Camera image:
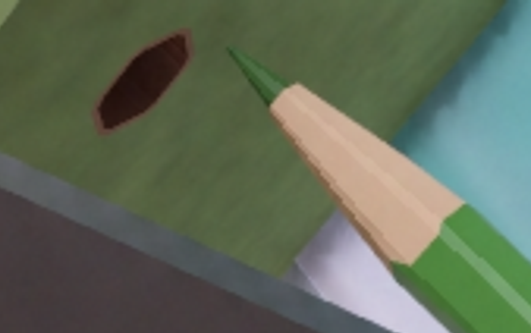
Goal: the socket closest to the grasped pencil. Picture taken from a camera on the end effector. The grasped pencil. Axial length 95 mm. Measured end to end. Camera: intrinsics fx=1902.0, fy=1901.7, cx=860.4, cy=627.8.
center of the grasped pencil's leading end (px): (229,47)
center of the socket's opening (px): (144,82)
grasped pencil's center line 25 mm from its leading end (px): (485,292)
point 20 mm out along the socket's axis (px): (351,274)
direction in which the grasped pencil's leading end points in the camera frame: [-0.72, -0.69, -0.08]
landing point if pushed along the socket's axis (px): (194,14)
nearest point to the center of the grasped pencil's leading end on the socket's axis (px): (178,114)
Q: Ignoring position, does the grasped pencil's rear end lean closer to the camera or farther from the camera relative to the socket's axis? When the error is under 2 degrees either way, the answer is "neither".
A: neither
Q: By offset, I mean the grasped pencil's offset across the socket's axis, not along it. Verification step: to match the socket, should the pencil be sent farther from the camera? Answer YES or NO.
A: YES
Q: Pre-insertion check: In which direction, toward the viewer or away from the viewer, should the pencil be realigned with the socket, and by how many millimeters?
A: Away from the viewer, 2.0 mm
